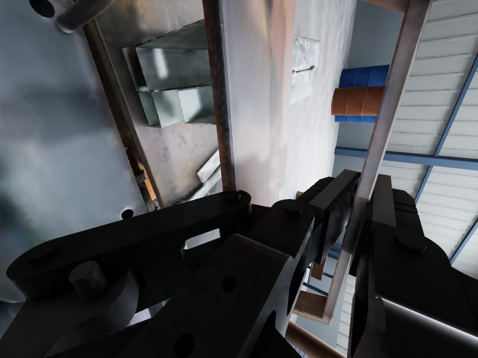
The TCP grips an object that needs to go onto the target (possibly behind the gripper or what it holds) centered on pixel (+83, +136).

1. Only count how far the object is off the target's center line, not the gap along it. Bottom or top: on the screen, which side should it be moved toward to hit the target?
top
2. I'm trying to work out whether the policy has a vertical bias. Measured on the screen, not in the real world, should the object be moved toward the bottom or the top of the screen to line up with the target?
Top
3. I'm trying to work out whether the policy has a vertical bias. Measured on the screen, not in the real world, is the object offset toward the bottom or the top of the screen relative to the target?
Bottom
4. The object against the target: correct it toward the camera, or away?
toward the camera
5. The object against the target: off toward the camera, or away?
away
